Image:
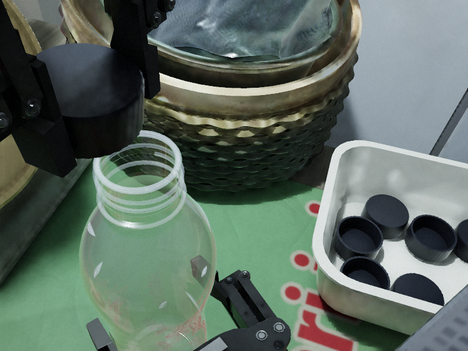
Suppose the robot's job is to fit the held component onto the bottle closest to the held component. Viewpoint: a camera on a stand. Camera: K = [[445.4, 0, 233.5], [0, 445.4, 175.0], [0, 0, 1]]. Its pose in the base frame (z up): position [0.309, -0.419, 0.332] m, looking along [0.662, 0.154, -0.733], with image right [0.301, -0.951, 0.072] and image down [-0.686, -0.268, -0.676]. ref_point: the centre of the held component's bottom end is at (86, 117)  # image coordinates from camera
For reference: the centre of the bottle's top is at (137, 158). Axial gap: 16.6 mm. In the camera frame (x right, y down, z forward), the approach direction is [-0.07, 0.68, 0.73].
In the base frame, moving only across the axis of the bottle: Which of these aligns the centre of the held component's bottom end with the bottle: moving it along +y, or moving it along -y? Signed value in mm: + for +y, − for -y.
-17.4
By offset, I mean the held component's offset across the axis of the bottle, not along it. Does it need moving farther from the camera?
No.
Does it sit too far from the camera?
Yes.
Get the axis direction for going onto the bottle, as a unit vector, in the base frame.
[0.00, 0.00, -1.00]
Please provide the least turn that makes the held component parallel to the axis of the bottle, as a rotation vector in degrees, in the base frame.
[-6, 1, 0]
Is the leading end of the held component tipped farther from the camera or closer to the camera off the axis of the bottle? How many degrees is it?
farther, 4°
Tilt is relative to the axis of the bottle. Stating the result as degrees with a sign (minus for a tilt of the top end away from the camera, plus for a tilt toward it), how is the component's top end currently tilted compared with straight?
+4°
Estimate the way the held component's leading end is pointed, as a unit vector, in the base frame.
[0.01, 0.11, -0.99]
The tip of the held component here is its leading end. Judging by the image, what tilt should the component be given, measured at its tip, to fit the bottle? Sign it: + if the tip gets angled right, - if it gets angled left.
5°
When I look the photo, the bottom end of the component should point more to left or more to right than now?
right
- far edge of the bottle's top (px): (131, 129)
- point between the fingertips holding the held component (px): (97, 117)
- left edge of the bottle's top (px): (92, 165)
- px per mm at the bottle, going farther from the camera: 1.9
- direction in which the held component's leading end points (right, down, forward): [-0.17, 0.64, 0.75]
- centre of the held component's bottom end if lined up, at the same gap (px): (133, 125)
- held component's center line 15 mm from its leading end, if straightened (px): (79, 82)
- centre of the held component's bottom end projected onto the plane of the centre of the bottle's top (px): (94, 150)
